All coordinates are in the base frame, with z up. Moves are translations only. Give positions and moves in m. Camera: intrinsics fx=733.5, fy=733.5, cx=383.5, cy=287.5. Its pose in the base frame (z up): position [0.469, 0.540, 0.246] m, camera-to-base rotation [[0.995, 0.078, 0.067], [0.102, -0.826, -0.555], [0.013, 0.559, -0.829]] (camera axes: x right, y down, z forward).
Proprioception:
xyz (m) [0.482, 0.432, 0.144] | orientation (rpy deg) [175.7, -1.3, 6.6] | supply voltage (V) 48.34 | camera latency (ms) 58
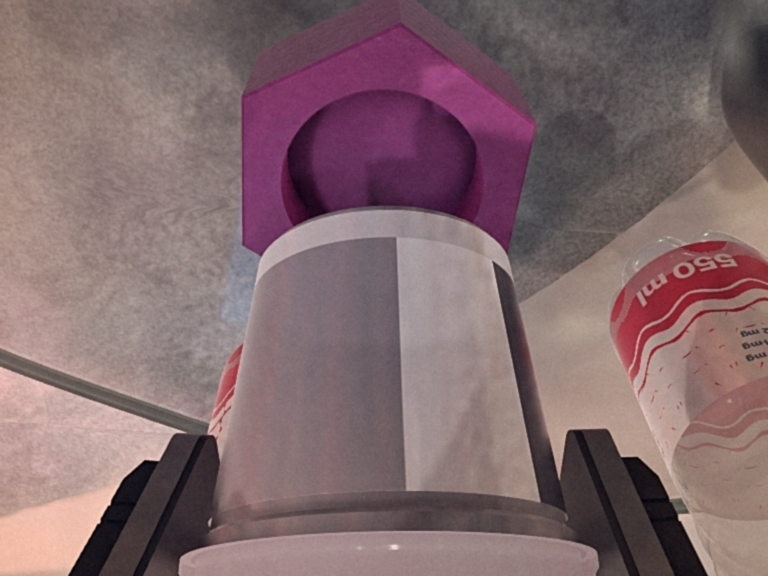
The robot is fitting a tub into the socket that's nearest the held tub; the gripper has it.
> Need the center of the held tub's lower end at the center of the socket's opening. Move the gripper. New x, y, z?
[0.484, 0.416, 0.073]
